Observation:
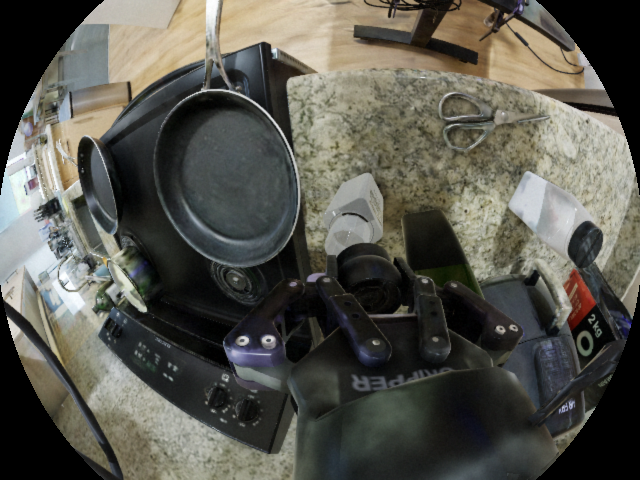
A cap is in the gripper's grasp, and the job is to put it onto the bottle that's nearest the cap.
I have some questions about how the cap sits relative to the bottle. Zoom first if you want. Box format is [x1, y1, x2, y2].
[300, 170, 440, 310]
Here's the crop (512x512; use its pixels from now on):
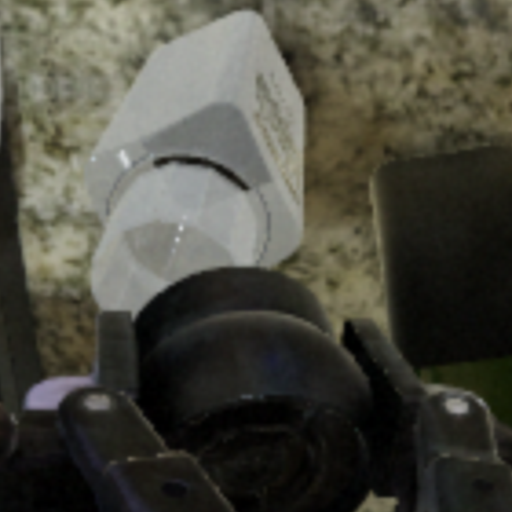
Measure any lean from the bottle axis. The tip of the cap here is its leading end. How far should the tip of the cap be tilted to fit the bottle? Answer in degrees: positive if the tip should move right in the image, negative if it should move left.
+14°
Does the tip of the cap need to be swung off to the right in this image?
Yes.
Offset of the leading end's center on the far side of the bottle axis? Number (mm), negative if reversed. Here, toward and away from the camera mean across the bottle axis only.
-6.0
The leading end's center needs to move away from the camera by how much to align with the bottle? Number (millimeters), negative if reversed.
6.0
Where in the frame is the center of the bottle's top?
[167, 287]
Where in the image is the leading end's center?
[228, 353]
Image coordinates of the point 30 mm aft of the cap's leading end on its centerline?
[248, 452]
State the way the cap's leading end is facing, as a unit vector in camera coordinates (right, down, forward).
[0.01, -0.54, 0.84]
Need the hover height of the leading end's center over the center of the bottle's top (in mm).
29.2 mm
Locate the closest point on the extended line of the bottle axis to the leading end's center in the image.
[146, 356]
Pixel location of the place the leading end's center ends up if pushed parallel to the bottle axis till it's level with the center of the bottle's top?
[240, 283]
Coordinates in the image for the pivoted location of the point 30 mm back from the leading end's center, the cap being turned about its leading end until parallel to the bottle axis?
[211, 447]
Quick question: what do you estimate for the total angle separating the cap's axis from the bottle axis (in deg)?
14 degrees
